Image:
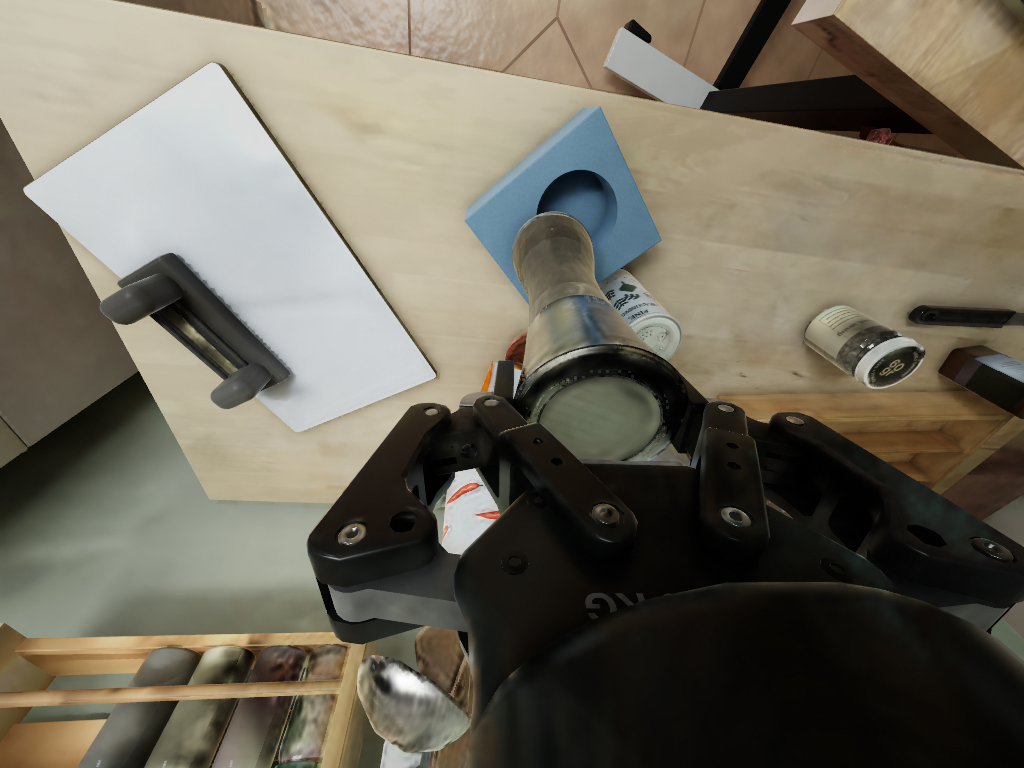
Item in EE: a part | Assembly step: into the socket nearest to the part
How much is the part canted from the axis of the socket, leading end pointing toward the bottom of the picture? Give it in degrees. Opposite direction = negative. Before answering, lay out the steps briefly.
Leading end at [552, 255]
50 mm back along its center line: [558, 279]
If it were straight, that would be at [563, 277]
The difference has a component of 1.7 px toward the bottom of the picture
At about 1.47 px/mm, that's 1.7 / 1.47 = 1.2 mm
Its tail end leans asin(1.2 / 50) = 1° that way, so its leading end points toward the top of the picture
Answer: -1

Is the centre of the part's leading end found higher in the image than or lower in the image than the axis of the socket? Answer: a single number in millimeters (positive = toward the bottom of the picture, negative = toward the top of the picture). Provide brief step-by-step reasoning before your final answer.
Leading end at [552, 255], socket at [576, 217]
Gap along the axis ≈ 15.7 mm
Pushed straight in, it lands at [549, 249]
Its miss has a component of 31.9 px toward the bottom of the picture
Scale that way ≈ 1.32 px/mm
Offset = 31.9 / 1.32 = 24.2 mm
Answer: 24.2

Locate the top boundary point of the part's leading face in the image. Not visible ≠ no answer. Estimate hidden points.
[554, 210]

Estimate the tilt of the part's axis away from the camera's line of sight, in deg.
18°

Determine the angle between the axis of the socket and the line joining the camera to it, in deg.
17°

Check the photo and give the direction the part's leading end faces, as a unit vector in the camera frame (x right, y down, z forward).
[0.01, -0.60, 0.80]

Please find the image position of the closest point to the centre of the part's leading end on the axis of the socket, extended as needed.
[581, 221]

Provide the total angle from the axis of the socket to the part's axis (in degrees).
4°
